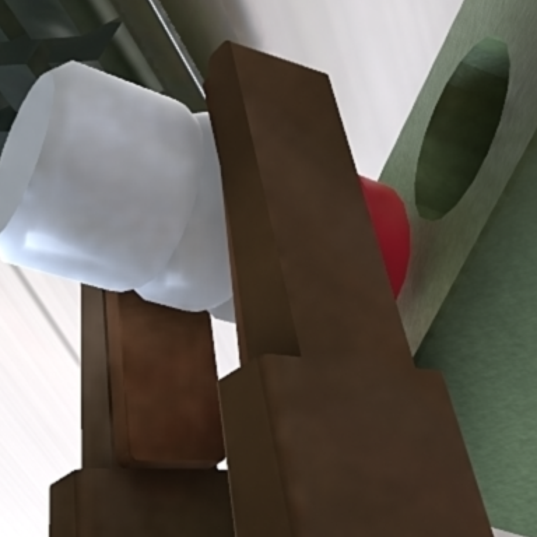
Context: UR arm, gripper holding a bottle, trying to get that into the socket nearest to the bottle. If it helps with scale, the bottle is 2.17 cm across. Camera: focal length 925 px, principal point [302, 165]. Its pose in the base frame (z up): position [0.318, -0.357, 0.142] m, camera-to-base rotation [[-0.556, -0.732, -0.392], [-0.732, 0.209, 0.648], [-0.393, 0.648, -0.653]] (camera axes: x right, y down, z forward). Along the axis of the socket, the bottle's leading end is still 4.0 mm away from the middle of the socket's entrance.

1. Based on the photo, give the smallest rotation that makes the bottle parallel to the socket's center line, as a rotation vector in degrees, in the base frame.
[-8, 7, 13]

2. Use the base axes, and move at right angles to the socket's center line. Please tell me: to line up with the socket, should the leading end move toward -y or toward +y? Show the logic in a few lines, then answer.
Move toward the bottom of the picture ≈ -19.7 mm, along [-0.51, 0.45, 0.74]
Move further from the camera ≈ -5.4 mm, along [-0.23, 0.75, -0.61]
y: -19.7 × 0.45 + -5.4 × 0.75 = -12.9 mm
Answer: -y

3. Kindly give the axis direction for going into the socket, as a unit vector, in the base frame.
[-0.83, -0.48, -0.28]

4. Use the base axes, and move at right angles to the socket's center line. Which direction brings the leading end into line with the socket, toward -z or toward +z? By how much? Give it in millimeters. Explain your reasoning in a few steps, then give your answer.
Move toward the bottom of the picture ≈ -19.7 mm, along [-0.51, 0.45, 0.74]
Move further from the camera ≈ -5.4 mm, along [-0.23, 0.75, -0.61]
z: -19.7 × 0.74 + -5.4 × -0.61 = -11.3 mm
Answer: -z, 11.3 mm

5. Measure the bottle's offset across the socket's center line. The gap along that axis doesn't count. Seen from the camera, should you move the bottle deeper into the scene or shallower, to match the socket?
Shallower

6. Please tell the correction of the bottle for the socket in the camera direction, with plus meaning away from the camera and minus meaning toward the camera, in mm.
-5.4 mm

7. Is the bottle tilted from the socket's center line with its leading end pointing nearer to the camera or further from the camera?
further

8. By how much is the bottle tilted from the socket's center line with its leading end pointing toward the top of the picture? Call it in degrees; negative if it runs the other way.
-1

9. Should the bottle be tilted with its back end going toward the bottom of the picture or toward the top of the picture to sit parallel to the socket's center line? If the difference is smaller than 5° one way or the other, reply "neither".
neither
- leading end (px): [362, 265]
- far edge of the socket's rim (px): [427, 125]
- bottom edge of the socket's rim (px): [425, 221]
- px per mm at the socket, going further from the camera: 2.9
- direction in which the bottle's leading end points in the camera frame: [0.83, 0.31, 0.46]
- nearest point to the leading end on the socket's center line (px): [428, 117]
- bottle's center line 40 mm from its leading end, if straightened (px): [48, 159]
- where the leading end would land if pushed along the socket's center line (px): [391, 275]
